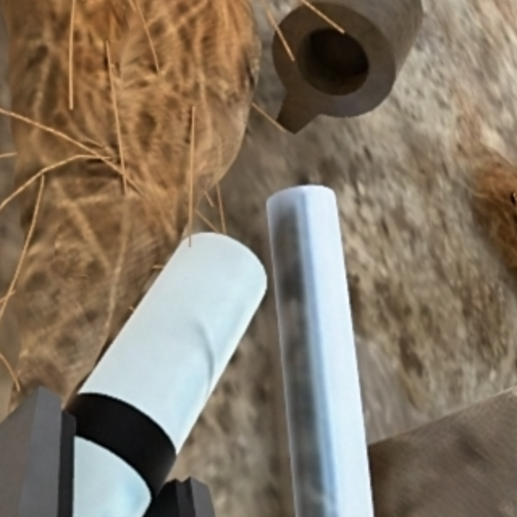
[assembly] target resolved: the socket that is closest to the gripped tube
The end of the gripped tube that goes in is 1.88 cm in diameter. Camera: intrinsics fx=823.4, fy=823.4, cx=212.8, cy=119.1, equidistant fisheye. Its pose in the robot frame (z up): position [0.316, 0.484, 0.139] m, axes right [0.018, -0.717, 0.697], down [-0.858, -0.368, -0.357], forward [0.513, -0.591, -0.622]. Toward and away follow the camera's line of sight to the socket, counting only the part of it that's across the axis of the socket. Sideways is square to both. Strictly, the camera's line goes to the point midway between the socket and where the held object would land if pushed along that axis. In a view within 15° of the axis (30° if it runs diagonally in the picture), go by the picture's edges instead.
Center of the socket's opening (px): [332, 62]
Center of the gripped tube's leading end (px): [221, 269]
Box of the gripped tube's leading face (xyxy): [177, 231, 267, 305]
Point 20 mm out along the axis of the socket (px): [308, 97]
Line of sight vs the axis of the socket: 33°
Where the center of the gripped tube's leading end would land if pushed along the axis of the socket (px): [349, 65]
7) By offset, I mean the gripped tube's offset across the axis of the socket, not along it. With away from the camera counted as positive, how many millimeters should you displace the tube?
2.3 mm
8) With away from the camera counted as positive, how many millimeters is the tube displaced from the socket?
-2.3 mm
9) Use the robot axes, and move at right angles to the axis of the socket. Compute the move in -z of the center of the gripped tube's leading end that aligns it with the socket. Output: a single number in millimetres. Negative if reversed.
4.1
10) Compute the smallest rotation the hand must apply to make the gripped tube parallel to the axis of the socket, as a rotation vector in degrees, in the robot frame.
[-1, -1, -1]
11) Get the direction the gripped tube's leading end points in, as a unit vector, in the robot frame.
[0.84, -0.55, -0.02]
